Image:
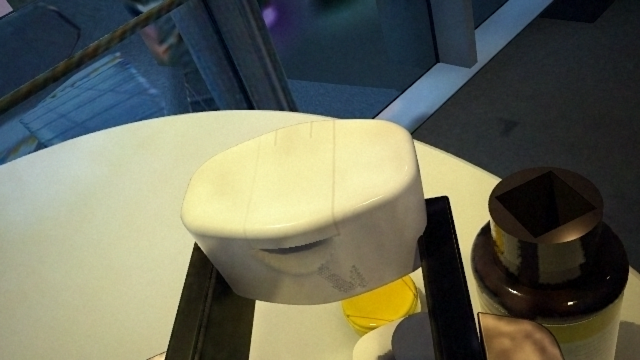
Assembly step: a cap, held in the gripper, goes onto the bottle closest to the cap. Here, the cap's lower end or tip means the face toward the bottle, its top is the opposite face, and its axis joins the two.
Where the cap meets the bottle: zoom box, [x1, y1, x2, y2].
[190, 40, 510, 360]
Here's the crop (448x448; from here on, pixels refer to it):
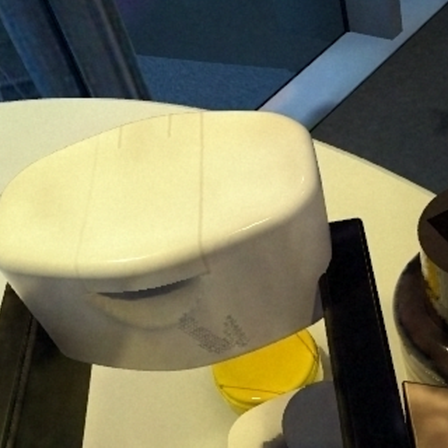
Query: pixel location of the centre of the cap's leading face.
(189, 286)
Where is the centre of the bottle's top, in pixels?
(326, 420)
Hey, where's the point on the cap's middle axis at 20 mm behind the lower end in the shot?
(150, 198)
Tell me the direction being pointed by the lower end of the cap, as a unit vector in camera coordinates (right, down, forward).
[0.28, 0.70, 0.66]
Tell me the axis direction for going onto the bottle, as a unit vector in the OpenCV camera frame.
[0.30, 0.71, 0.63]
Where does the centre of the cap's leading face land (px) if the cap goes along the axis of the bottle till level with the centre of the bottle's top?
(257, 431)
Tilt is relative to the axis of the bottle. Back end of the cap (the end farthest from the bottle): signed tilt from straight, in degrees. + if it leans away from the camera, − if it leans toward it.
-2°
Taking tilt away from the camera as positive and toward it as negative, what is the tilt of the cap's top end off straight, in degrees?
-2°
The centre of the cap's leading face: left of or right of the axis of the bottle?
left
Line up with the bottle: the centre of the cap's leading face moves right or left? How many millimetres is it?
right, 13.6 mm
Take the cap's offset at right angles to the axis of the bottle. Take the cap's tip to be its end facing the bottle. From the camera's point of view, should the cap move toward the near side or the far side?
Toward the near side.
